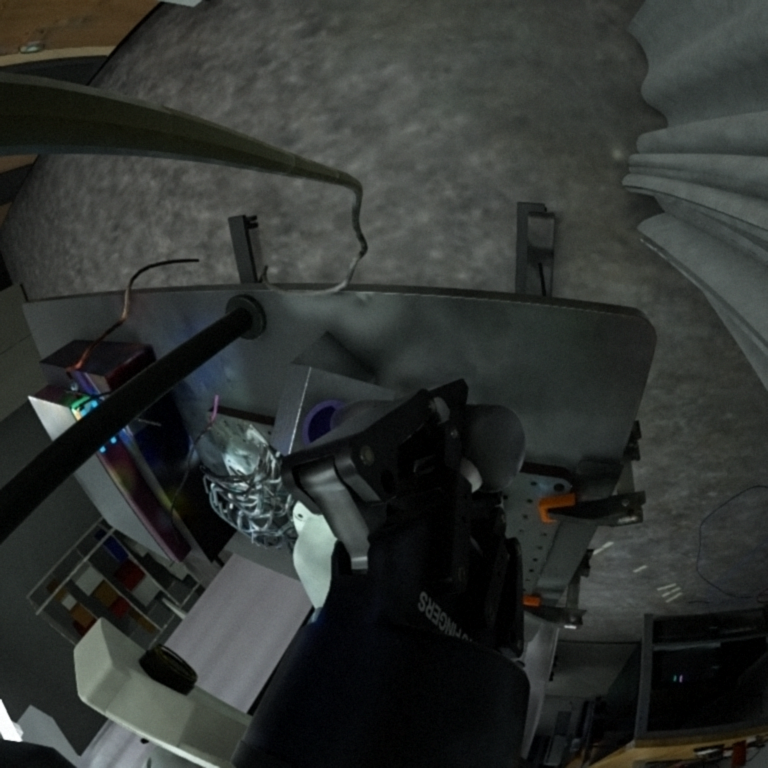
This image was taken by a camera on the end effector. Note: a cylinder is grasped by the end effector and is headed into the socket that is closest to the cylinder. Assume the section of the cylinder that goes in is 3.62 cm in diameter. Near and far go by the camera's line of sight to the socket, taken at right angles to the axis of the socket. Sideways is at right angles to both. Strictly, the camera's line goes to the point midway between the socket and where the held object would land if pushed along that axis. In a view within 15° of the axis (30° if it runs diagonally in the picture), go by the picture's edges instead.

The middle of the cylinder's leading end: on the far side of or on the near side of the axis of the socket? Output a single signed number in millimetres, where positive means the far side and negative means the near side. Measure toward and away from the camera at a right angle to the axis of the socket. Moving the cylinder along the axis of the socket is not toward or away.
+6.5
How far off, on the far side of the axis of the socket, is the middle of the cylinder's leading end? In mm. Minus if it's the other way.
+6.5
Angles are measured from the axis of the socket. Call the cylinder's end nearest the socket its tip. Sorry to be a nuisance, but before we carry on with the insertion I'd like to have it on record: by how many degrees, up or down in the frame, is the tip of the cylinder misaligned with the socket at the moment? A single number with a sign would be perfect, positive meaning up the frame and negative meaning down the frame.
-4.6°
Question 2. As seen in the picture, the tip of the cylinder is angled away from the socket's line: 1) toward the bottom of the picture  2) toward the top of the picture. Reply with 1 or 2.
1
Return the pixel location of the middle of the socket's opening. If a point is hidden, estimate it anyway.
(331, 430)
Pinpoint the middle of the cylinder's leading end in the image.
(344, 423)
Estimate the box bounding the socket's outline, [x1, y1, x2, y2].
[308, 406, 353, 454]
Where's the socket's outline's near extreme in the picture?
(310, 421)
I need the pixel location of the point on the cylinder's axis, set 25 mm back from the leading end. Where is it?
(360, 426)
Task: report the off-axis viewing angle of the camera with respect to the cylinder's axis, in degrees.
28.0
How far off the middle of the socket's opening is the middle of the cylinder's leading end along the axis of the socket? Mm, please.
2.3 mm
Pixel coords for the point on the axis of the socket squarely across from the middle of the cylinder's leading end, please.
(332, 431)
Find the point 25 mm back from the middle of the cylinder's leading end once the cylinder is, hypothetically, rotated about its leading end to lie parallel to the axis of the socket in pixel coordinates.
(360, 429)
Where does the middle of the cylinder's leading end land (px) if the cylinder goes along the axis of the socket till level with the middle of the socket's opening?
(342, 422)
